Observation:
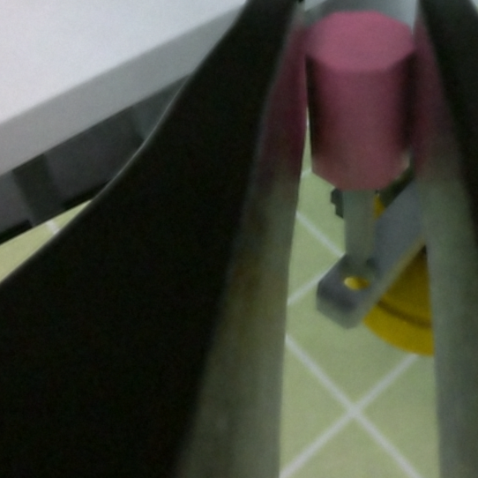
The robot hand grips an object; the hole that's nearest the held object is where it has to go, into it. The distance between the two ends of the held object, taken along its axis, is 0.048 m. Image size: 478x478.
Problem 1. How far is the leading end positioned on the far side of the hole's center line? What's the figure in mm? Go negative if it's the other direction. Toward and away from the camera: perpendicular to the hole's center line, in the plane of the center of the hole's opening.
0.7
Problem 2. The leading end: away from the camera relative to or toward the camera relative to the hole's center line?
away
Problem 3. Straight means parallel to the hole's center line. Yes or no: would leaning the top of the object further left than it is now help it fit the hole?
no
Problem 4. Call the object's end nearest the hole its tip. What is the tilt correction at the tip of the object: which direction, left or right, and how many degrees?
Left, 4°
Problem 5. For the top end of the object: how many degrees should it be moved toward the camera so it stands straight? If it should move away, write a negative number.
+3°
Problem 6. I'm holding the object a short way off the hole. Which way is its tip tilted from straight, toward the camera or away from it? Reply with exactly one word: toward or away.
toward
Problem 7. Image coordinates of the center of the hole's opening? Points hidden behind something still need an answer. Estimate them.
[357, 272]
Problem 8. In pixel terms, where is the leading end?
[358, 262]
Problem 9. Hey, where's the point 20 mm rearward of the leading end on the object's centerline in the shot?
[358, 184]
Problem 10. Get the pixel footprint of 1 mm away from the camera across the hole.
4.6
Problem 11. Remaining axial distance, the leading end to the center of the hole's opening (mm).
2.0 mm
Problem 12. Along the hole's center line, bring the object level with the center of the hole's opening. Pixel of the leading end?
[358, 269]
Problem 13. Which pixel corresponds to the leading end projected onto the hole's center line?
[358, 265]
